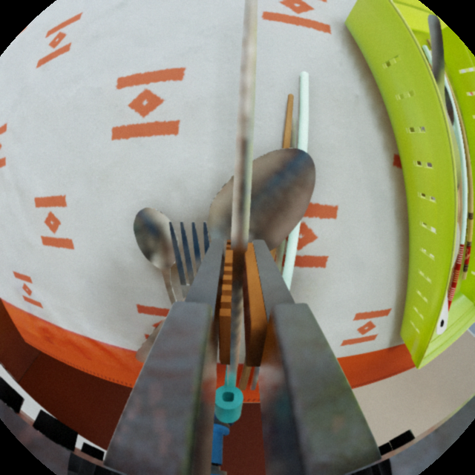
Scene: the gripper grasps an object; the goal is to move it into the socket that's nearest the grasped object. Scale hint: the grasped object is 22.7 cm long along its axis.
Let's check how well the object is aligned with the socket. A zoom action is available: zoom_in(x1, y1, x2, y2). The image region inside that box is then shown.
zoom_in(170, 330, 270, 430)
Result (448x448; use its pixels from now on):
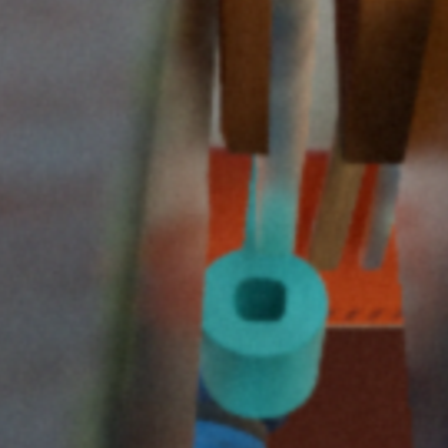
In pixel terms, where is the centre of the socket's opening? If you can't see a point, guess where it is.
[260, 299]
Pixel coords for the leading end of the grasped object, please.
[275, 242]
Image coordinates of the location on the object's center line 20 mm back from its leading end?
[279, 179]
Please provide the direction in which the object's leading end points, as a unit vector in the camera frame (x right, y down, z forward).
[-0.05, 0.90, 0.42]
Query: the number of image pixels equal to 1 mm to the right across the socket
7.4
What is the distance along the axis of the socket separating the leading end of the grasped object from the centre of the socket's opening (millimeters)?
5.4
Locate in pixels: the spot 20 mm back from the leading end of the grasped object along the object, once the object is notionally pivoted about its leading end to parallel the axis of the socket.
[278, 167]
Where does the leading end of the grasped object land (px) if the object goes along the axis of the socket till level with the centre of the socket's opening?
[274, 259]
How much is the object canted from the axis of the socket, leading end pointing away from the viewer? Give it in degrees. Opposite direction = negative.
5
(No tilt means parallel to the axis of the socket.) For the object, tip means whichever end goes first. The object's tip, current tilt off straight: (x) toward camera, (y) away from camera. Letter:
y
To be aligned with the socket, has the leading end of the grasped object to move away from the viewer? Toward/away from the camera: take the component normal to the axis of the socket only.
no
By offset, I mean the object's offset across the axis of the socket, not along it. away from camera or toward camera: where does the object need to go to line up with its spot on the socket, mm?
toward camera, 6.8 mm
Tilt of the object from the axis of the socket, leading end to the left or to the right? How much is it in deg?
0°
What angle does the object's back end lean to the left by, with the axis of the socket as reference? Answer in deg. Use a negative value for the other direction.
0
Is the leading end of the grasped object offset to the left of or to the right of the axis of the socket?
right
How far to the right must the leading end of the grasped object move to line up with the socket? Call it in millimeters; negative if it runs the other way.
-1.7
